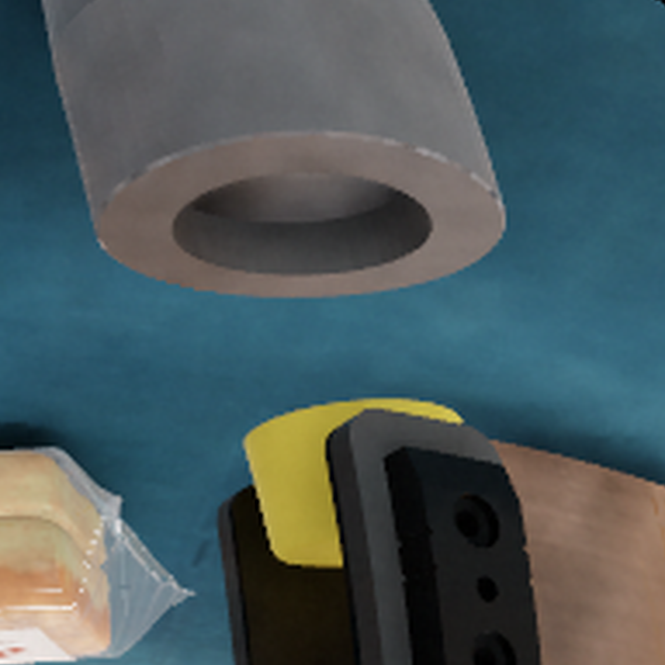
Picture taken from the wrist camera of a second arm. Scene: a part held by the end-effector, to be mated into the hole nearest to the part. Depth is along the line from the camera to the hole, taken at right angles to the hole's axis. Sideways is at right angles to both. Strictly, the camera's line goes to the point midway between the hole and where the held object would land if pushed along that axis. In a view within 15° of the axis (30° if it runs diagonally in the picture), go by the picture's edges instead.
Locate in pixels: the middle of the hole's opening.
[302, 229]

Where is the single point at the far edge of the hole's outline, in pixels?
[313, 275]

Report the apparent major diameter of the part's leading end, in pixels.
219 px

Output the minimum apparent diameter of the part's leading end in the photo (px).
56 px

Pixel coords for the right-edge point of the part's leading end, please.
[461, 422]

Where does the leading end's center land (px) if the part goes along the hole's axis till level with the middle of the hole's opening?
[311, 231]

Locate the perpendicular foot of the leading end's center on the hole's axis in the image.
[343, 429]

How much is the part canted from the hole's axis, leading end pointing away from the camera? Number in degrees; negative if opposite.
0.3

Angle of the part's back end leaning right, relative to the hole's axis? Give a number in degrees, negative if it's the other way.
5.9

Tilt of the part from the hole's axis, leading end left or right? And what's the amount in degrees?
Left, 5.9°
